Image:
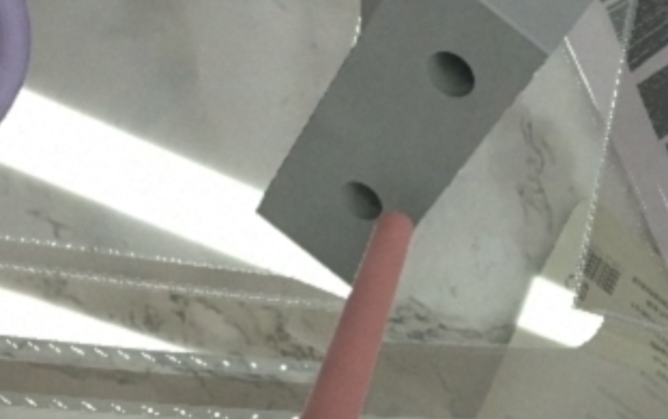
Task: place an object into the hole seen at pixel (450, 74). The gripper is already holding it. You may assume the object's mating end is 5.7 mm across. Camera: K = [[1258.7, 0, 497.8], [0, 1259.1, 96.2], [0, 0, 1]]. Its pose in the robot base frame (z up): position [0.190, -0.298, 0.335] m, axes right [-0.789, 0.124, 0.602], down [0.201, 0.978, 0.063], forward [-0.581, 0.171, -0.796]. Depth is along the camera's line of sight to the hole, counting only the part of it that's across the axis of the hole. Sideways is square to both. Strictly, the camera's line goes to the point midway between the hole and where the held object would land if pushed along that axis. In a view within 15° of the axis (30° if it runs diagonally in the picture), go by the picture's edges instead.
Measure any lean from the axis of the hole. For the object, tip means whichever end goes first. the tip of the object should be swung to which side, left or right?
right
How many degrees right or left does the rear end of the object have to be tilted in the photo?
15° left.
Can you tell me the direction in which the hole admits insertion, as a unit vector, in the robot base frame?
[-0.87, -0.33, -0.38]
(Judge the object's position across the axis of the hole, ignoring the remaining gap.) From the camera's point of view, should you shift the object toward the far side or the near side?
The near side
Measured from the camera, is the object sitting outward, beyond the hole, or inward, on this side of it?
Outward
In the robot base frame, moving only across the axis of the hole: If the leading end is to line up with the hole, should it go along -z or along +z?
+z
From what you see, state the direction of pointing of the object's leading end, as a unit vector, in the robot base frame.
[-0.71, -0.46, -0.54]
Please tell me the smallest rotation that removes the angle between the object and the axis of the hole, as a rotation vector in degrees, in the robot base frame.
[0, 12, -10]
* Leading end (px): (396, 221)
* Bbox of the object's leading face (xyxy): [378, 207, 415, 234]
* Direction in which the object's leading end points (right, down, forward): [0.18, -0.63, 0.76]
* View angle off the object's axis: 47°
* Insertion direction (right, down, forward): [0.42, -0.52, 0.75]
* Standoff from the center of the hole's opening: 12.7 mm
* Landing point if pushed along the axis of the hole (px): (442, 164)
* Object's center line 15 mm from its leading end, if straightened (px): (334, 298)
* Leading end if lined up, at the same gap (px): (402, 129)
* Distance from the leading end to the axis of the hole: 14.7 mm
